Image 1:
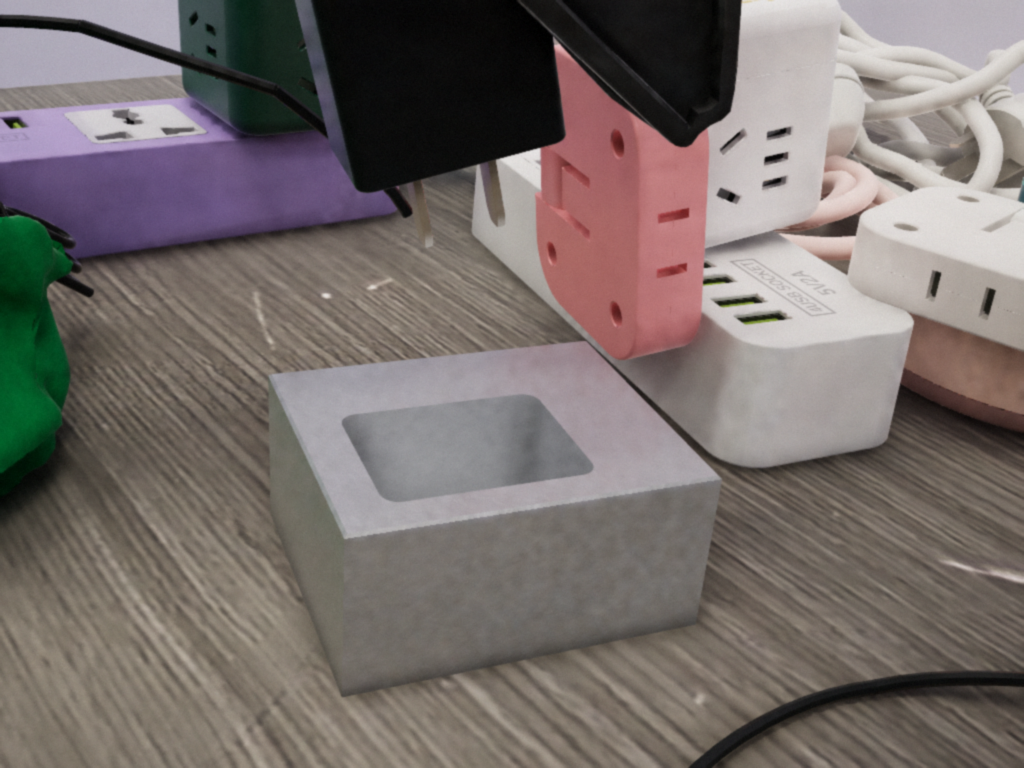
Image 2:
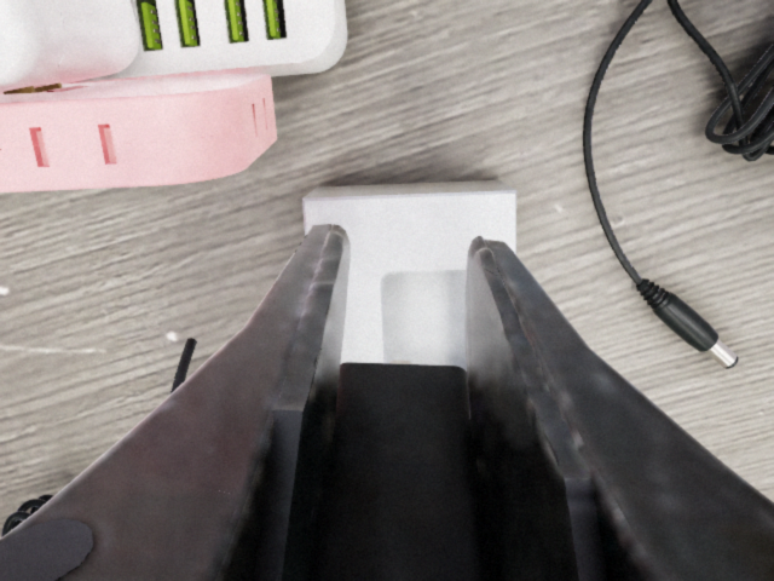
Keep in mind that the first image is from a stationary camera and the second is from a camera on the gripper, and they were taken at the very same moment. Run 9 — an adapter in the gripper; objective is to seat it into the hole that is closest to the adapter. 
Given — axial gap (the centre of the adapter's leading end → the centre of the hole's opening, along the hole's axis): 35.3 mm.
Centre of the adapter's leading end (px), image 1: x=462, y=233
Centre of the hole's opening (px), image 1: x=465, y=443
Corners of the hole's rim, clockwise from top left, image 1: x=337, y=416, x=533, y=392, x=600, y=472, x=384, y=504
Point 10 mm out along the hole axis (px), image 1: x=469, y=393
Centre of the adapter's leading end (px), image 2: x=400, y=386
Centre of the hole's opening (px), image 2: x=436, y=338
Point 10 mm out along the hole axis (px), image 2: x=438, y=351
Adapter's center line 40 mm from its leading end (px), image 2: x=396, y=525
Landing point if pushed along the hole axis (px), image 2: x=401, y=337
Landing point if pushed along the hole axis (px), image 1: x=451, y=416

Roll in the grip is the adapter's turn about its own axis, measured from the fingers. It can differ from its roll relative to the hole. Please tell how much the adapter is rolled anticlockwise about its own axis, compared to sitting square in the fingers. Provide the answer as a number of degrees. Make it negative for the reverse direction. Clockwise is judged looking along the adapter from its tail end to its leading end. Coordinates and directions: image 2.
+1

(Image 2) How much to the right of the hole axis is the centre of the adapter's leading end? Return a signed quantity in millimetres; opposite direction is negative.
-9.7

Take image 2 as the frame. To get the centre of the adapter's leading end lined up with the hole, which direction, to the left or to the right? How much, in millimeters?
Right, 9.7 mm

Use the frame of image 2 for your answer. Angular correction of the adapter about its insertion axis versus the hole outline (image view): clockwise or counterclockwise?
counterclockwise

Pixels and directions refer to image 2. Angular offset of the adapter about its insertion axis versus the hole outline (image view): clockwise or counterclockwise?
clockwise

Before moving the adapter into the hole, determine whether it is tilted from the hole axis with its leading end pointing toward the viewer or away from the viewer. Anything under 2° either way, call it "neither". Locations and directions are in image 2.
Toward

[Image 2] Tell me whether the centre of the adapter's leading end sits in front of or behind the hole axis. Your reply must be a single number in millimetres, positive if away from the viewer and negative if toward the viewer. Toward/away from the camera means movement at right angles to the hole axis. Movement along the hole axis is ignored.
-1.1

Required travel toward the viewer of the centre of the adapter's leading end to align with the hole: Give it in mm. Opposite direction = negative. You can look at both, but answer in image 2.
-1.1

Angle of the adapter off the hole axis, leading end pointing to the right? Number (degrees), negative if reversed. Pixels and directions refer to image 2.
+1

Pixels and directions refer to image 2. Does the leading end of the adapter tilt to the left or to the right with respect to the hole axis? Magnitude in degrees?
Right, 1°
